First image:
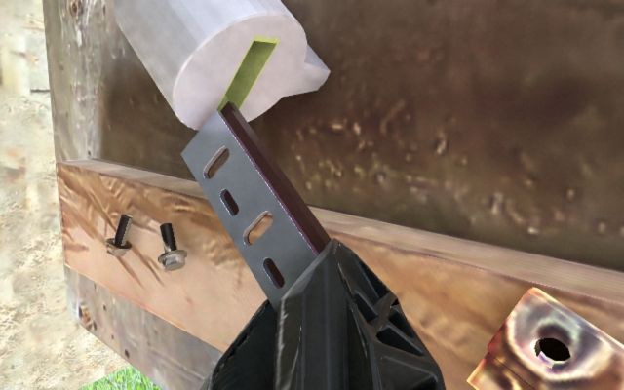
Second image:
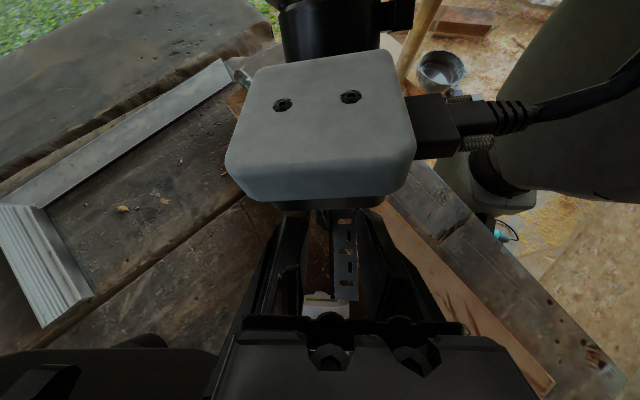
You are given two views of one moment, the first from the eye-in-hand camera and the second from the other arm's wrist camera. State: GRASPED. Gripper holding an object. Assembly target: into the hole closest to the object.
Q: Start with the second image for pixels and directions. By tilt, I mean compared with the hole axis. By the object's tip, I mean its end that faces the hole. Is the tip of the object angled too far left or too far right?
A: Too far right
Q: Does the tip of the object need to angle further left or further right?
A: Further left
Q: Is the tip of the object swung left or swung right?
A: It's swung right.
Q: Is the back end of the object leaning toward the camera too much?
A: Yes
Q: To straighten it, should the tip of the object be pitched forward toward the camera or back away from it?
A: The tip should be pitched forward toward the camera.
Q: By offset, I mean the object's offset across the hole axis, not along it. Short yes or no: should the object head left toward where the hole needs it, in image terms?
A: Yes
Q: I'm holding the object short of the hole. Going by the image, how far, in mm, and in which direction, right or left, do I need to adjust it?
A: 18.5 mm, left
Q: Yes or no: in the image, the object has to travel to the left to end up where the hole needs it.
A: Yes
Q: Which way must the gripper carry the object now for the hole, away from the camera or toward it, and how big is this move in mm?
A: Away from the camera, 5.2 mm.
